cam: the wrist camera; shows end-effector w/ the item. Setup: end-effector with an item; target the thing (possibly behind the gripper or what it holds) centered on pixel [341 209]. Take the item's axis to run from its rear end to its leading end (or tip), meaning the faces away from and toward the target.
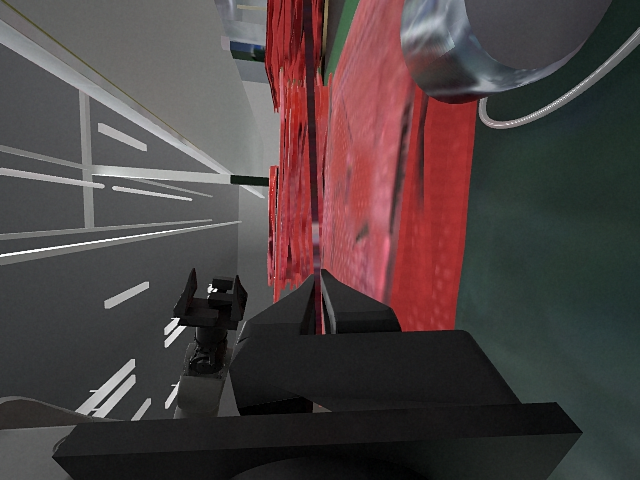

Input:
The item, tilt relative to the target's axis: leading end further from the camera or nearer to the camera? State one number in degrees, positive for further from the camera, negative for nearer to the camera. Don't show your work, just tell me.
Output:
-7
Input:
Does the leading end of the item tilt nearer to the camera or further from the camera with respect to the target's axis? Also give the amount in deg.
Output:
7° nearer
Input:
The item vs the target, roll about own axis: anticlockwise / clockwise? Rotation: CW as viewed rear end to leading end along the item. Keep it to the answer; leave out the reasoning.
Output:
Clockwise
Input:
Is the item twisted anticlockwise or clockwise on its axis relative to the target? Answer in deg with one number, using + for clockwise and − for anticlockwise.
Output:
11
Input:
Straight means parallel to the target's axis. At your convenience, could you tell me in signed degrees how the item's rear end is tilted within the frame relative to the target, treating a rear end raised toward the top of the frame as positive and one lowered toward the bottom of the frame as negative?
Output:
-5°
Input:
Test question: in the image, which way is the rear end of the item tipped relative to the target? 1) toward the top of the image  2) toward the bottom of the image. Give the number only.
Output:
2
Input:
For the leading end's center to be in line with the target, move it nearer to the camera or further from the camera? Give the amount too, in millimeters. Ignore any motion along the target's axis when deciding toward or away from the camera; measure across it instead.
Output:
Unclear from this view: somewhere between 9.0 mm nearer and 7.0 mm further. I'd look again from closer, or from another side.
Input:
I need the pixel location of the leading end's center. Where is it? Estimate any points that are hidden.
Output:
(317, 197)
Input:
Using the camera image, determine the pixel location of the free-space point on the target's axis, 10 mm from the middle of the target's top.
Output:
(329, 209)
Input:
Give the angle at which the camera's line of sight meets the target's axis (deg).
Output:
78
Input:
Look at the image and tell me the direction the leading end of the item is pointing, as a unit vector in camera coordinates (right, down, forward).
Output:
[1.00, -0.03, 0.01]
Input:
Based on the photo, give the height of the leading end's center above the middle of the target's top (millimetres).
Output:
20.1
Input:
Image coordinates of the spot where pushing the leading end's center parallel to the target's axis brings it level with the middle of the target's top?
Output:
(341, 199)
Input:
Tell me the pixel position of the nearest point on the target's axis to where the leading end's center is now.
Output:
(317, 208)
